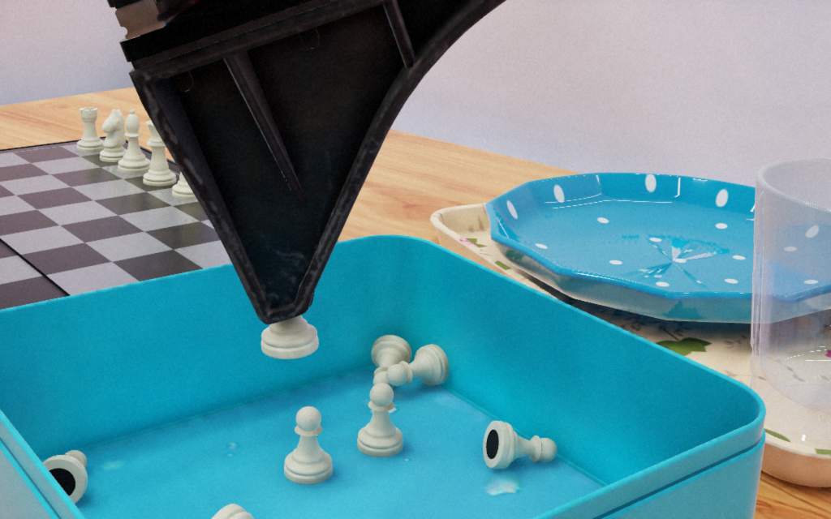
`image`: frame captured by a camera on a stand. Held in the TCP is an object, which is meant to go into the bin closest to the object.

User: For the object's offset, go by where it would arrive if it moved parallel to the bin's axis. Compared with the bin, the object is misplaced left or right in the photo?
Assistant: Left
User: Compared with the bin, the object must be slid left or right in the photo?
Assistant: Right
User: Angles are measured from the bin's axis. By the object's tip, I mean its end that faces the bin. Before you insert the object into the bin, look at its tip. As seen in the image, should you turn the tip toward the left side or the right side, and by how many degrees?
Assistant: The left side, 3.4 degrees
